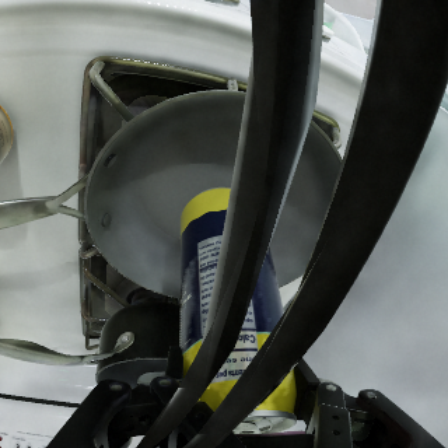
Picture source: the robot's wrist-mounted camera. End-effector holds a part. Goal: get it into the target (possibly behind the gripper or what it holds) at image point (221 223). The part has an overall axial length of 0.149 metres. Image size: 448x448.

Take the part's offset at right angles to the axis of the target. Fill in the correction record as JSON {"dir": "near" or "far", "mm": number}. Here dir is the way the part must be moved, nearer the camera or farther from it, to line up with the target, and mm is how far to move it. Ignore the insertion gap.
{"dir": "far", "mm": 15}
